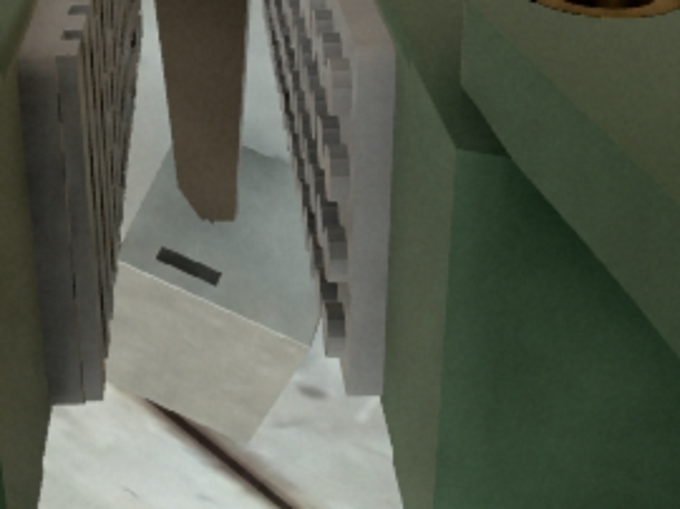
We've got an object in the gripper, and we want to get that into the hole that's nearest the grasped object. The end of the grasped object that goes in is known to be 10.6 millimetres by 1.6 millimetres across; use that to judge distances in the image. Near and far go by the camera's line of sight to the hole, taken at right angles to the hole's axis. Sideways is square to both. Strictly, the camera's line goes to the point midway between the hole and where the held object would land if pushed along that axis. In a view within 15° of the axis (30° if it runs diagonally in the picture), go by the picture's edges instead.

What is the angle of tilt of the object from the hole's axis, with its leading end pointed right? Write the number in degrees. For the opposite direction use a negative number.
11

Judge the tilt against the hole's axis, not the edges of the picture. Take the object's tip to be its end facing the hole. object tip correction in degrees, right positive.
-11

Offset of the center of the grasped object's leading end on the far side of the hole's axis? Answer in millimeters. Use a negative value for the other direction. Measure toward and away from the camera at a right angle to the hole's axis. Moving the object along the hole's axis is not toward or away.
-0.7

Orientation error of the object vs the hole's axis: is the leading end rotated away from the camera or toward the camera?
away

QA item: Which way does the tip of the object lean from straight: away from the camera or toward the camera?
The tip leans 15° away from the camera.
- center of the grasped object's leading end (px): (207, 218)
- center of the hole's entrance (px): (188, 266)
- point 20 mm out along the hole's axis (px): (216, 203)
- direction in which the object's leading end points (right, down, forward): [0.03, 0.51, 0.86]
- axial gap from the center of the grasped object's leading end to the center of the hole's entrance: 16.2 mm
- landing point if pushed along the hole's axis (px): (185, 268)
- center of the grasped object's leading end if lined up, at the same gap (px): (211, 215)
